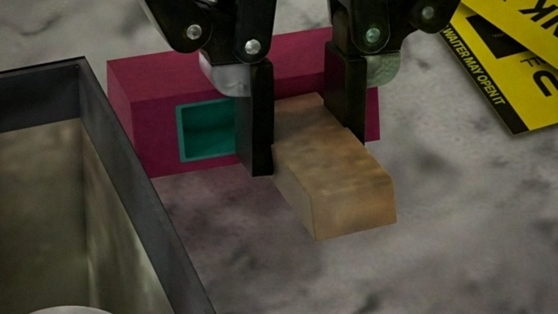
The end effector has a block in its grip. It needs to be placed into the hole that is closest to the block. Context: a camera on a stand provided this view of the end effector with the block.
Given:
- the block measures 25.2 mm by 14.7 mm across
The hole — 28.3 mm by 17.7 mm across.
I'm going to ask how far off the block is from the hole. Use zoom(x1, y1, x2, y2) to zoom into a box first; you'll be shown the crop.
zoom(100, 0, 410, 310)
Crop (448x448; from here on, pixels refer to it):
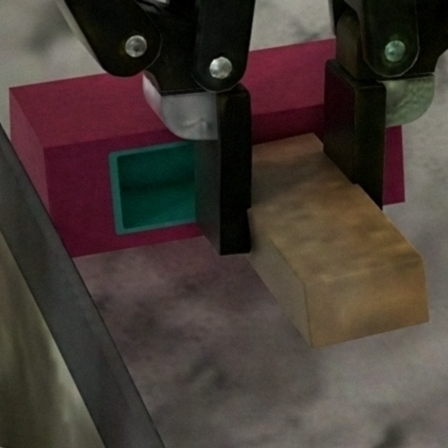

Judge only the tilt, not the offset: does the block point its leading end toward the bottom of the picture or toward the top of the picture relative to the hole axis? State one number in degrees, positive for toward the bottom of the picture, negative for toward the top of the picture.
-1

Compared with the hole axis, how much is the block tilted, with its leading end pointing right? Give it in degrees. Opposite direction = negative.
0

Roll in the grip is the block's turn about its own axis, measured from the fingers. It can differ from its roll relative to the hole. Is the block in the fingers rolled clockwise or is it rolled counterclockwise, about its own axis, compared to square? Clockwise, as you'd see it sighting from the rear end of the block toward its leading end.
Counterclockwise

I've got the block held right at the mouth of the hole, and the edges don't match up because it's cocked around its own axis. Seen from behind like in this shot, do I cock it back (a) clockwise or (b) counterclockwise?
a

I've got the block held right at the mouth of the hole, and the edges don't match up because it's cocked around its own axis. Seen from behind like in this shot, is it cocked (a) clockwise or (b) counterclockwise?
b

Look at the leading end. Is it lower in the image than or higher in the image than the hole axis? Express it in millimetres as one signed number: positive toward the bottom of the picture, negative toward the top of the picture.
-0.7

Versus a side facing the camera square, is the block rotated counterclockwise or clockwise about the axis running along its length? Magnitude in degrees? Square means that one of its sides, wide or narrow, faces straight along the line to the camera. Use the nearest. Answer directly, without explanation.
Clockwise, 28°
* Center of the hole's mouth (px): (181, 183)
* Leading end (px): (263, 172)
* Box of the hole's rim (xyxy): [116, 136, 244, 229]
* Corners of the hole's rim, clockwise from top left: (116, 156), (239, 136), (244, 209), (123, 229)
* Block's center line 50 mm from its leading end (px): (330, 256)
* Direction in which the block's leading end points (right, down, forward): [-0.27, -0.37, 0.89]
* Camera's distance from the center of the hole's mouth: 57.3 cm

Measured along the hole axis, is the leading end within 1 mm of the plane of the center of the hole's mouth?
Yes
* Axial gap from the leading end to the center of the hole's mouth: 0.5 mm
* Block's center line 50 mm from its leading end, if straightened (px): (328, 254)
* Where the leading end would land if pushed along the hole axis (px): (263, 172)
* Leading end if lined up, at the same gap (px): (181, 183)
